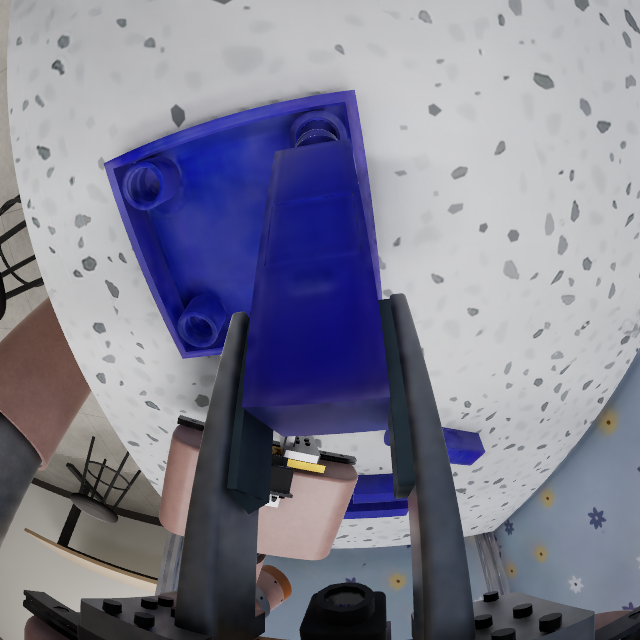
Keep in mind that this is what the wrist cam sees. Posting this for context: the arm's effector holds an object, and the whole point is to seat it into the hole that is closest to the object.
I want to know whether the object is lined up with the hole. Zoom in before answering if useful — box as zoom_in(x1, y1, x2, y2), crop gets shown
zoom_in(190, 60, 450, 320)
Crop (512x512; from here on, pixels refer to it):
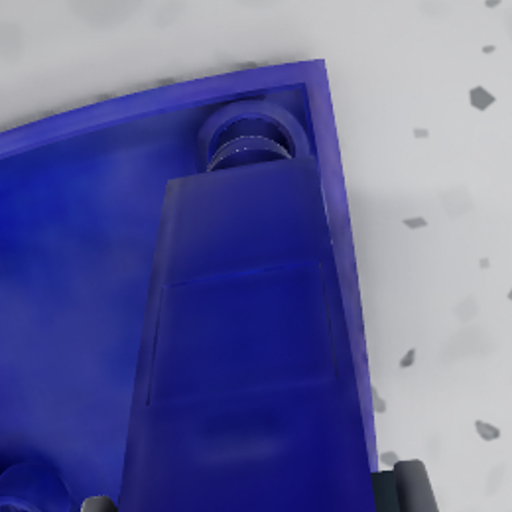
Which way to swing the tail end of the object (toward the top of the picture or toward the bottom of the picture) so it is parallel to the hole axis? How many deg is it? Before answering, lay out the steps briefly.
Leading end at (251, 171)
50 mm back along its center line: (255, 295)
If it were straight, that would be at (245, 185)
The difference has a component of 113.8 px toward the bottom of the picture
At about 5.45 px/mm, that's 113.8 / 5.45 = 20.9 mm
Its tail end leans asin(20.9 / 50) = 25° that way, so its leading end points toward the top of the picture
Answer: 25° up
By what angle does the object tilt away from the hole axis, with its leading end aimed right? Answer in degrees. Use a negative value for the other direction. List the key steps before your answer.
Leading end at (251, 171)
50 mm back along its center line: (255, 295)
If it were straight, that would be at (245, 185)
The difference has a component of 8.9 px right
At about 5.68 px/mm, that's 8.9 / 5.68 = 1.6 mm
Its tail end leans asin(1.6 / 50) = 2° that way, so its leading end points left
Answer: -2
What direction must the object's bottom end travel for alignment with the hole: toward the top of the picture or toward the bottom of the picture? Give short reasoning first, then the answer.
Leading end at (251, 171), hole at (251, 154)
Gap along the axis ≈ 27.9 mm
Pushed straight in, it lands at (253, 166)
Its miss has a component of 12.1 px toward the bottom of the picture
Scale that way ≈ 3.37 px/mm
Offset = 12.1 / 3.37 = 3.6 mm
Answer: up
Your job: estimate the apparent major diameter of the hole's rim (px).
89
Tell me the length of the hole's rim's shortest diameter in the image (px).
84
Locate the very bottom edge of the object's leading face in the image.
(251, 206)
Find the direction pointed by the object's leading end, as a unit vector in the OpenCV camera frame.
[-0.02, -0.85, 0.53]
